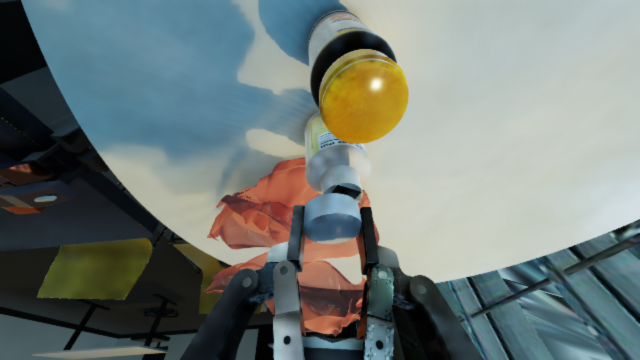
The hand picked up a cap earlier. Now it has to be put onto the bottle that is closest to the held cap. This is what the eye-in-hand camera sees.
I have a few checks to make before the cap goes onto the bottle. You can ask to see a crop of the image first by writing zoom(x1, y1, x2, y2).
zoom(280, 130, 420, 270)
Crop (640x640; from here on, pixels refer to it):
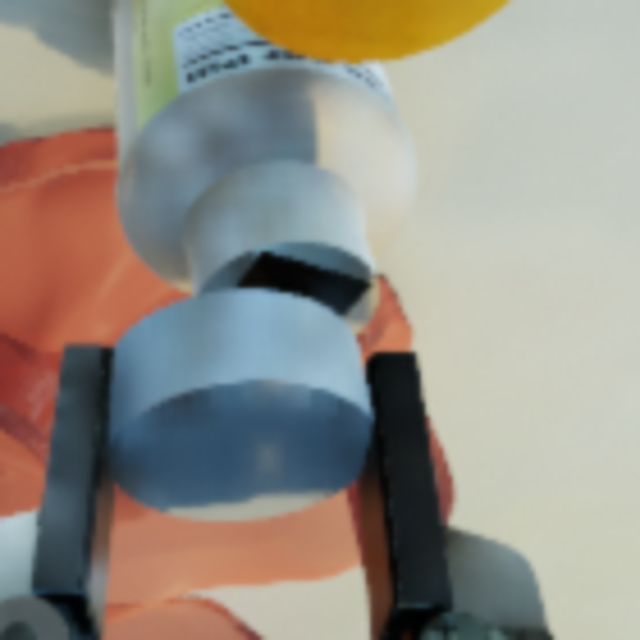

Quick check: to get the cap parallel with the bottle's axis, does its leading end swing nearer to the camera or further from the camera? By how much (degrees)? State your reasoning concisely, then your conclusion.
Leading end at (233, 370)
10 mm back along its center line: (239, 426)
If it were straight, that would be at (239, 425)
The difference has a component of 0.8 px further from the camera
At about 3.74 px/mm, that's 0.8 / 3.74 = 0.2 mm
Its back end leans asin(0.2 / 10) = 1° that way, so its leading end points nearer to the camera
=> further, 1 degree

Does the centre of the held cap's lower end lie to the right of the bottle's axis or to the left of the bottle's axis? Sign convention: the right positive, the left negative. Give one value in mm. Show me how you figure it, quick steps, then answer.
Leading end at (233, 370), bottle at (287, 306)
Gap along the axis ≈ 12.8 mm
Pushed straight on, it lands at (225, 307)
Its miss has a component of 61.6 px to the left
Scale that way ≈ 6.02 px/mm
Offset = 61.6 / 6.02 = 10.2 mm
=> -10.2

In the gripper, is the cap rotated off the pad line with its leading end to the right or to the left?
left

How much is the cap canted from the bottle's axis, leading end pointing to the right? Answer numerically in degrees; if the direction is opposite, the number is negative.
1

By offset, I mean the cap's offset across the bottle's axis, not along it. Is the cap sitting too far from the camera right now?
No

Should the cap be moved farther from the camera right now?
Yes

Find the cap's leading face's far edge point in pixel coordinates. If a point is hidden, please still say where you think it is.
(246, 435)

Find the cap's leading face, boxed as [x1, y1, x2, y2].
[106, 289, 358, 437]

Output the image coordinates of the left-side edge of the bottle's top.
(195, 320)

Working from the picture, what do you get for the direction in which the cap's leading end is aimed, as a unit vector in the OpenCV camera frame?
[-0.06, -0.72, 0.69]

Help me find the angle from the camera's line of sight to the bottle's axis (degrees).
51 degrees

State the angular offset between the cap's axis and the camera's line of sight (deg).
55 degrees
